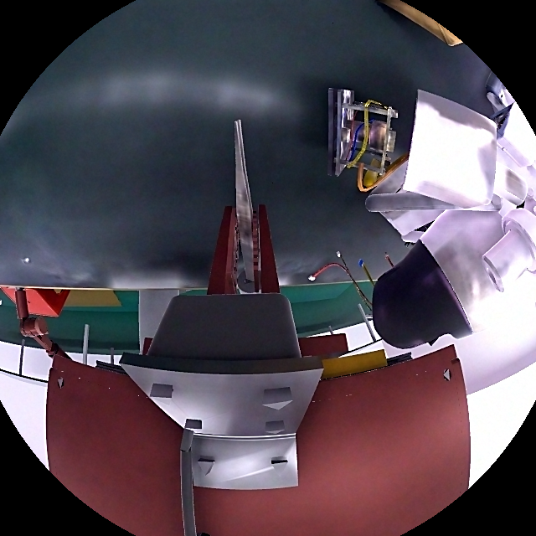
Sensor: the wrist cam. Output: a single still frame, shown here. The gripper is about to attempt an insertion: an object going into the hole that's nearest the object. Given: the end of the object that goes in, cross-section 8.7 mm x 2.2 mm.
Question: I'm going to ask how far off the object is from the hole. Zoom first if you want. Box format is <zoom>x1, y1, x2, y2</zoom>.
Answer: <zoom>220, 230, 320, 330</zoom>
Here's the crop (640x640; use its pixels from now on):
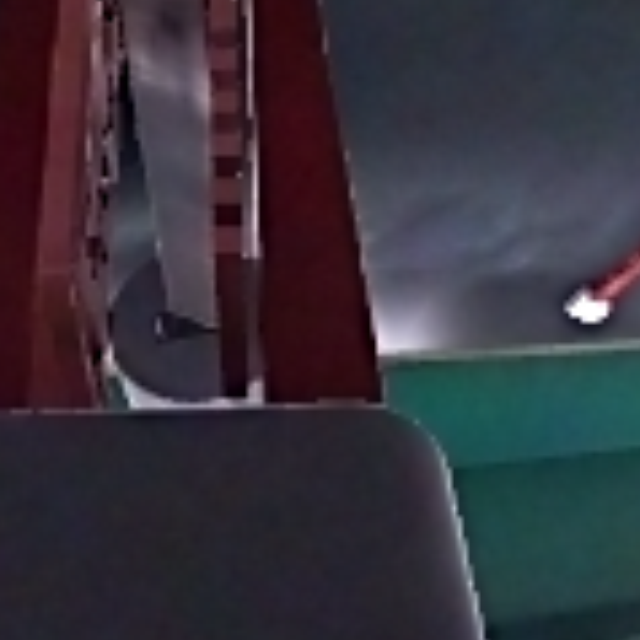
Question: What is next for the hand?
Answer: Swing the object's rear end 4° to the left and 3° further from the camera, pivoting on its leading end. Roll it 34° anticlockwise, as seen from its rear end. Then guide it straight in.
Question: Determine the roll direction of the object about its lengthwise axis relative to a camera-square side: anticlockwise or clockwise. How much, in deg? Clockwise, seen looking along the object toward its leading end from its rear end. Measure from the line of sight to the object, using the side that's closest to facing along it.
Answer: Clockwise, 30°
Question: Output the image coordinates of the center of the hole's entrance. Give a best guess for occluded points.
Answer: [197, 321]
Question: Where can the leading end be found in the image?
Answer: [200, 315]
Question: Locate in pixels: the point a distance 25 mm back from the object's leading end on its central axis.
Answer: [191, 212]
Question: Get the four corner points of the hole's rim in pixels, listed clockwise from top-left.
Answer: [156, 316], [234, 300], [239, 326], [160, 341]
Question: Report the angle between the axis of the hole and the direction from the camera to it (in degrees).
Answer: 31°
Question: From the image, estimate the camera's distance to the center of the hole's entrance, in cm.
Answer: 17.1 cm
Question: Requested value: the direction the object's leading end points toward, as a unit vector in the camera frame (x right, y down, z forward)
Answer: [-0.03, 0.51, 0.86]
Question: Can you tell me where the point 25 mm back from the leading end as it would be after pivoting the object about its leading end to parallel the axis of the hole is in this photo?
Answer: [174, 204]
